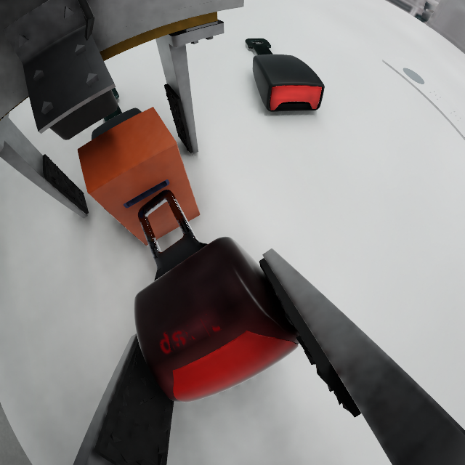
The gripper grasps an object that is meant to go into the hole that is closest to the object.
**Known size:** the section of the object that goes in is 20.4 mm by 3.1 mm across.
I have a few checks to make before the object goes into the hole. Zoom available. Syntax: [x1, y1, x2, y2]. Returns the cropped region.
[30, 140, 250, 360]
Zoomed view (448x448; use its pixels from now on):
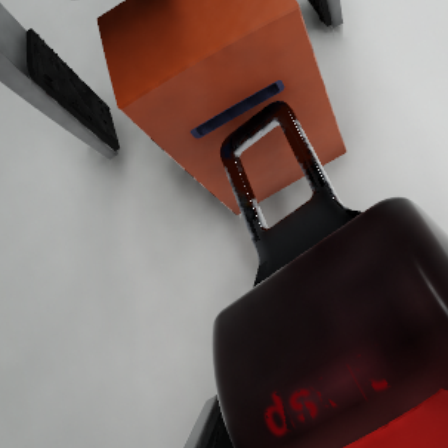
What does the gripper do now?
Swing the object's tail end 2° right and 9° away from the camera, pivoting on its leading end. Roll it 13° clockwise, as seen from its tail end. Shift the object 1.6 mm left and 4.5 mm towards the camera. Then slide it straight in.
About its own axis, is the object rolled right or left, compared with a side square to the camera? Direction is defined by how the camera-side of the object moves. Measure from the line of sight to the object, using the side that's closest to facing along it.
left
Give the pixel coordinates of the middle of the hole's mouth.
[237, 109]
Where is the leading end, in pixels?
[250, 121]
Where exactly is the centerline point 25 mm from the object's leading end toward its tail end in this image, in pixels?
[287, 203]
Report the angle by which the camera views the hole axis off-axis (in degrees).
54
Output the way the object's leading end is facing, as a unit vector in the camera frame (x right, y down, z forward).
[-0.48, -0.75, 0.45]
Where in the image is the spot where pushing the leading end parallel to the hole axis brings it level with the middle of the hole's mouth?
[248, 116]
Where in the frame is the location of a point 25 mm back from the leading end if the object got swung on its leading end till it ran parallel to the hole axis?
[295, 209]
